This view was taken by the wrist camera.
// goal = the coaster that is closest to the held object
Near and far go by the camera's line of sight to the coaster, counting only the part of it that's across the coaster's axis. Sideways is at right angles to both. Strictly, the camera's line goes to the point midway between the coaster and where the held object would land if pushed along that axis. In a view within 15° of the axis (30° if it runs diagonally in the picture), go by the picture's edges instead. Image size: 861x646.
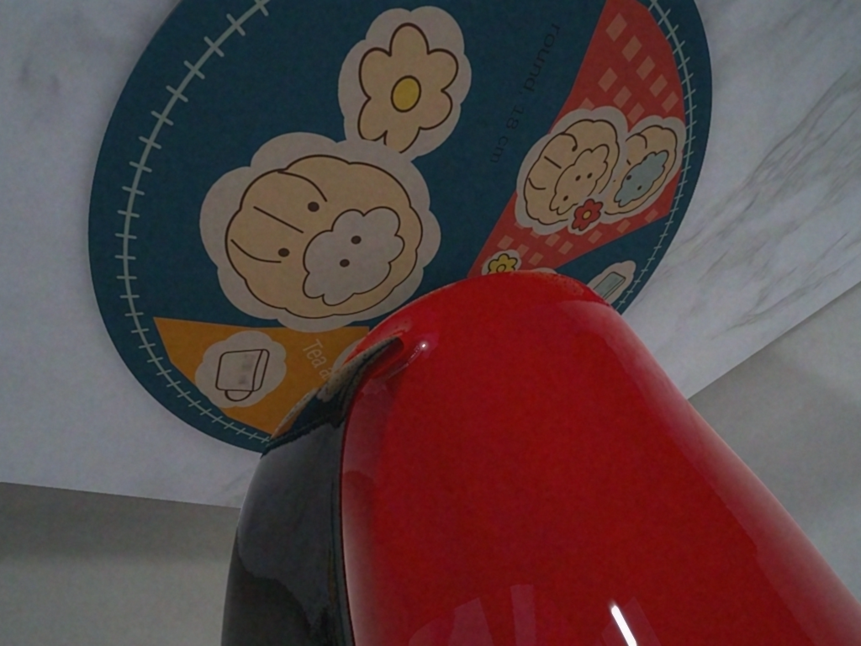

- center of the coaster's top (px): [453, 286]
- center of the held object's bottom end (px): [468, 373]
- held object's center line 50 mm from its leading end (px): [549, 552]
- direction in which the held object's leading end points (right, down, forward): [-0.30, -0.72, 0.63]
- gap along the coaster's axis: 25.6 mm
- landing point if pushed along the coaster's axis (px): [435, 315]
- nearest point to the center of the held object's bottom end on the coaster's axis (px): [491, 342]

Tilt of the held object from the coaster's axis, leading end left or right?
right

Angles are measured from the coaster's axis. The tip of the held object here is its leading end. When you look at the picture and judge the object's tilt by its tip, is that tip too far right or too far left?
The tip is too far right.

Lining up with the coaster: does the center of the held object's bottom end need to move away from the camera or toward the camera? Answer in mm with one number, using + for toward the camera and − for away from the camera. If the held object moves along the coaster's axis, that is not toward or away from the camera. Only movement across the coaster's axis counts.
7.0

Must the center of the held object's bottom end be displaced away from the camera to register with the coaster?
no
